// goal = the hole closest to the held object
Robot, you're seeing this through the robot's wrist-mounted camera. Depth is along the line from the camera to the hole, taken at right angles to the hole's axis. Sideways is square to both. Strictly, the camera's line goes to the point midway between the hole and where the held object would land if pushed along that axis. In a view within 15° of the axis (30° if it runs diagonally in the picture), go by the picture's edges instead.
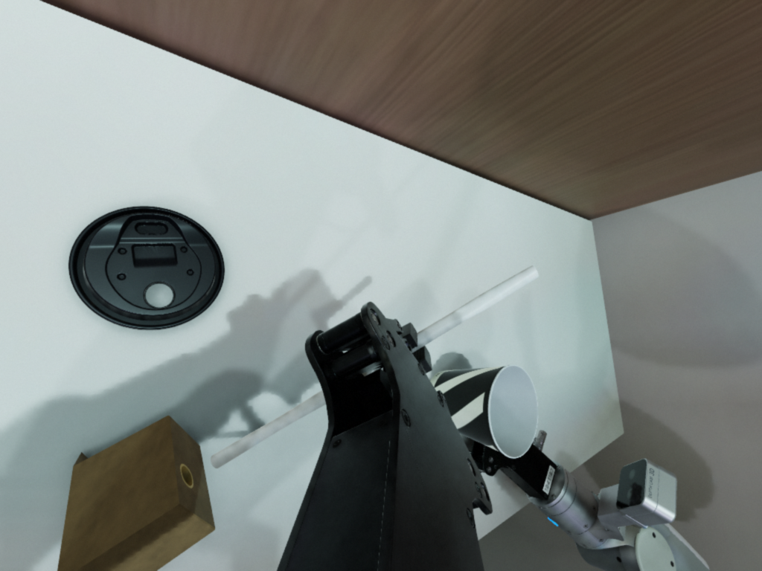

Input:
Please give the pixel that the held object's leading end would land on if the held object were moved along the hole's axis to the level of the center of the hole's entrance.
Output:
(187, 478)

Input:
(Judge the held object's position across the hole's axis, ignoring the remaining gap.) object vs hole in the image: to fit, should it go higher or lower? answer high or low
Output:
high

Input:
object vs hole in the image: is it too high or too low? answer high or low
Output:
low

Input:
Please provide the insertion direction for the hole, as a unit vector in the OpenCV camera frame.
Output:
[-0.82, 0.42, -0.38]

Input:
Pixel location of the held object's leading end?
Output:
(215, 461)

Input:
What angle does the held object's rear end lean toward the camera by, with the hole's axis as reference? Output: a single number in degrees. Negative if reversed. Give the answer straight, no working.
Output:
24

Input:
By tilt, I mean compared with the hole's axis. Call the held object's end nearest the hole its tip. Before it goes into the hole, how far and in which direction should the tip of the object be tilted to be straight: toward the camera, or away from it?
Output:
24° toward the camera

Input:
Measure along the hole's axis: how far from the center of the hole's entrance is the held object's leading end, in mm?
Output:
14.9 mm

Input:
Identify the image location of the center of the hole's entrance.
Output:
(186, 475)

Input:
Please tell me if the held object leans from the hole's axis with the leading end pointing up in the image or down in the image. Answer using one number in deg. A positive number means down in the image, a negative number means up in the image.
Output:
-1

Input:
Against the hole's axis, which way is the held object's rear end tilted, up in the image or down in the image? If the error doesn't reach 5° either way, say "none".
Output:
none

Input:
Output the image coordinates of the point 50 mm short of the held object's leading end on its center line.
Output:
(291, 416)

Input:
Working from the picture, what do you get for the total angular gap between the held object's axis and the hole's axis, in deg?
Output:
24°
